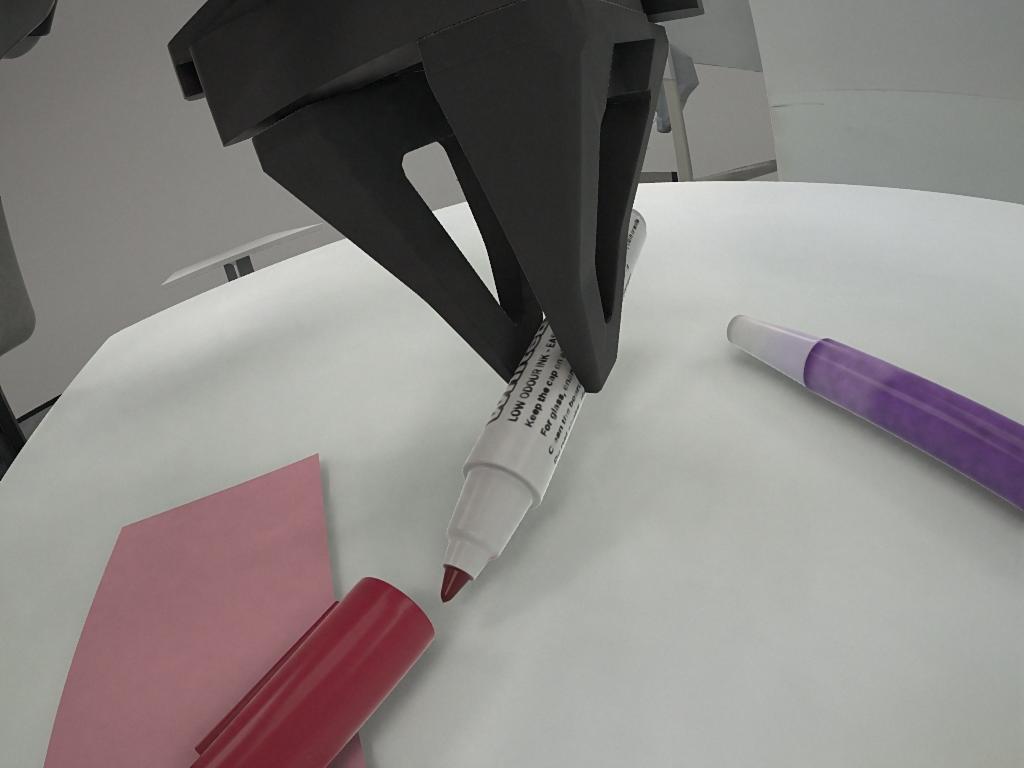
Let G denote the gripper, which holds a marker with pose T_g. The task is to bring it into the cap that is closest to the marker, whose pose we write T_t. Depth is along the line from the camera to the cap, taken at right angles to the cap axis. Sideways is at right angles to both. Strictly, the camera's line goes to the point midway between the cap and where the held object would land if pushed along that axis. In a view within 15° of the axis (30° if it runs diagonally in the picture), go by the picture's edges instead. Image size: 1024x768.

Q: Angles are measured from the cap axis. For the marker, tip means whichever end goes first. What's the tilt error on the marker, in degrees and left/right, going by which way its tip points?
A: 11° right
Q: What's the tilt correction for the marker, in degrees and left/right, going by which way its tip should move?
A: 11° left
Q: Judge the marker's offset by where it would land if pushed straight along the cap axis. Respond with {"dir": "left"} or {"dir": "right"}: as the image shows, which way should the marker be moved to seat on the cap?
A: {"dir": "left"}
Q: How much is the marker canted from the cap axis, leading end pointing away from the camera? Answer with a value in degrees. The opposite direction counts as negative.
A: +13
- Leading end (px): [442, 603]
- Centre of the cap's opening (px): [396, 609]
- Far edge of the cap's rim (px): [388, 620]
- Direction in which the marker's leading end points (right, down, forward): [-0.38, 0.70, -0.60]
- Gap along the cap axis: 6 mm
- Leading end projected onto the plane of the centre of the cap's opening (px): [422, 628]
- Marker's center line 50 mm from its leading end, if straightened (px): [561, 444]
